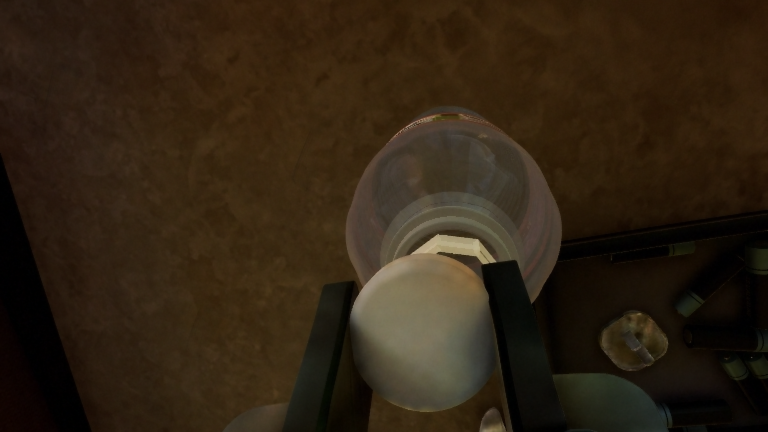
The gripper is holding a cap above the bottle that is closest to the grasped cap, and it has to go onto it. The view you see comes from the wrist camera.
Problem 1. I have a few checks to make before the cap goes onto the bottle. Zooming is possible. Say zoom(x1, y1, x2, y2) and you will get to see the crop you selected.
zoom(310, 182, 560, 432)
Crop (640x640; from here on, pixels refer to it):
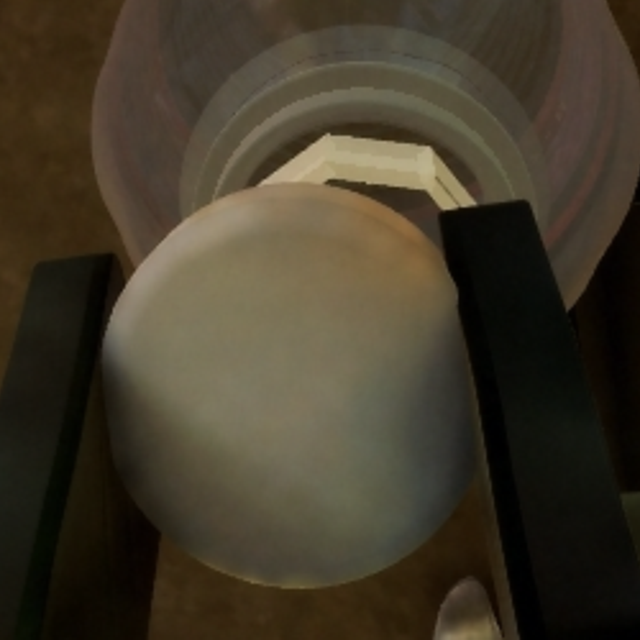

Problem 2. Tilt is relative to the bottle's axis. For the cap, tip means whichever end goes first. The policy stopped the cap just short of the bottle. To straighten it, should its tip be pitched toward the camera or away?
Its tip should be pitched toward the camera.

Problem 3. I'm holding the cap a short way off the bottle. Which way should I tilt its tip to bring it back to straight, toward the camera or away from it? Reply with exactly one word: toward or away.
toward

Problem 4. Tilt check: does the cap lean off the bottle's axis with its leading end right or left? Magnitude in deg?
1 degree right

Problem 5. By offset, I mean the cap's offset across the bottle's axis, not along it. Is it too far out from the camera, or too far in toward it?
Too far out from the camera, 3.0 mm.

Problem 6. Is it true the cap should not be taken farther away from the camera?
Yes
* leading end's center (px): [297, 362]
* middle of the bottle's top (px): [362, 289]
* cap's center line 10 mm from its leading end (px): [289, 396]
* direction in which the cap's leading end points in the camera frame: [0.14, -0.01, 0.99]
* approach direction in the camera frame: [0.12, -0.27, 0.96]
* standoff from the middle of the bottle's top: 7.3 mm
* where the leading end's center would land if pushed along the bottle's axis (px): [300, 319]
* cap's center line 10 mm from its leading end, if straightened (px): [291, 431]
